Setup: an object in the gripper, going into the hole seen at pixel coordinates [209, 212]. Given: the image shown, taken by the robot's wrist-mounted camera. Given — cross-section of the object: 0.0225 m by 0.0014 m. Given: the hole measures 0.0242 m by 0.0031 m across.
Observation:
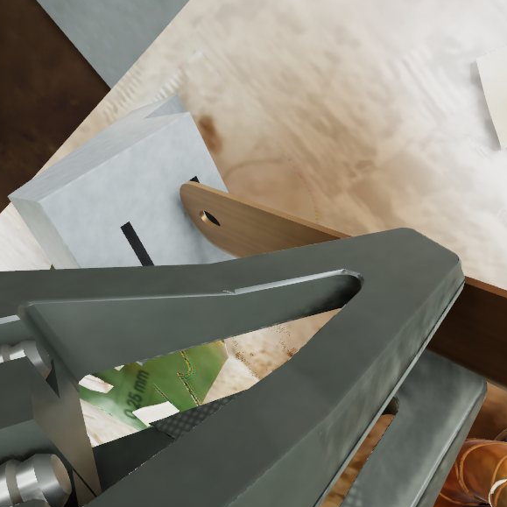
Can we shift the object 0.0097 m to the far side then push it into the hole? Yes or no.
No. Tilt the object's rear end 9° toward the top of the picture and 3° to the near side, pivoting on its leading end. Then make that move, and push it straight in.
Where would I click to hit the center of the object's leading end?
(186, 207)
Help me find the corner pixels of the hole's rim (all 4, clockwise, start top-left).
(188, 180), (196, 175), (229, 242), (222, 247)
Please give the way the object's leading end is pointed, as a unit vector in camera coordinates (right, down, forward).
[-0.63, -0.21, 0.75]
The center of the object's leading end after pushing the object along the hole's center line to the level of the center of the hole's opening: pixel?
(182, 207)
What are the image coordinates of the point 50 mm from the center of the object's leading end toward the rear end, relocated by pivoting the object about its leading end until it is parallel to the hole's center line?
(304, 222)
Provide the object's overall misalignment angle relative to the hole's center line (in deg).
10°
